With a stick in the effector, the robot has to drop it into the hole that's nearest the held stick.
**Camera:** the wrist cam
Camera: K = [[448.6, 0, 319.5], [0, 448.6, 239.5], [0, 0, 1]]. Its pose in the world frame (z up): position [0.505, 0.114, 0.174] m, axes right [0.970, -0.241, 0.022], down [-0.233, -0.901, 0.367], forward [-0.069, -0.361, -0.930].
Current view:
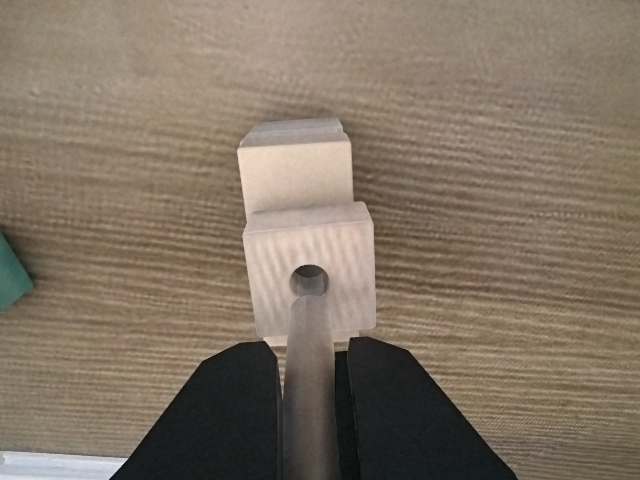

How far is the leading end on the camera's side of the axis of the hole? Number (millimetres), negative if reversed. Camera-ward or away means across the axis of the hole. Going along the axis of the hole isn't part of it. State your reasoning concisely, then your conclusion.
Leading end at [310, 312], hole at [309, 283]
Gap along the axis ≈ 9.2 mm
Pushed straight in, it lands at [309, 292]
Its miss has a component of 9.0 px away from the camera
Scale that way ≈ 3.69 px/mm
Offset = 9.0 / 3.69 = 2.4 mm
Answer: -2.4
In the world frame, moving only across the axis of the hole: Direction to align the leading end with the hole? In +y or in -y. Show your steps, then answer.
Move right ≈ -0.1 mm, along [0.97, -0.25, 0.00]
Move away from the camera ≈ -2.4 mm, along [-0.25, -0.97, 0.00]
y: -0.1 × -0.25 + -2.4 × -0.97 = 2.4 mm
Answer: +y
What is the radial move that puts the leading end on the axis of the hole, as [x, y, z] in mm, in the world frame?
[0.5, 2.4, 0.0]
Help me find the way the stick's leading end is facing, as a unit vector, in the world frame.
[0.00, 0.00, -1.00]
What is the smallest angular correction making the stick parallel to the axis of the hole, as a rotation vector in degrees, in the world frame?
[0, 0, 0]
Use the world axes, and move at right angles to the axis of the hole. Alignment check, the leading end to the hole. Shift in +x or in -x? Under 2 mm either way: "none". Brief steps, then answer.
Move right ≈ -0.1 mm, along [0.97, -0.25, 0.00]
Move away from the camera ≈ -2.4 mm, along [-0.25, -0.97, 0.00]
x: -0.1 × 0.97 + -2.4 × -0.25 = 0.5 mm
Answer: none
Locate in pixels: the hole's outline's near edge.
[309, 265]
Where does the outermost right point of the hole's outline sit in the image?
[329, 283]
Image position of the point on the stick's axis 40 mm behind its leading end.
[311, 460]
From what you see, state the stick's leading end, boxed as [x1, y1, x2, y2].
[289, 294, 330, 329]
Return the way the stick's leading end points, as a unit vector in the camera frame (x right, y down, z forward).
[-0.02, -0.37, 0.93]
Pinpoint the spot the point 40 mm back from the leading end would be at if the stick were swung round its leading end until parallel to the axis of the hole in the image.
[310, 459]
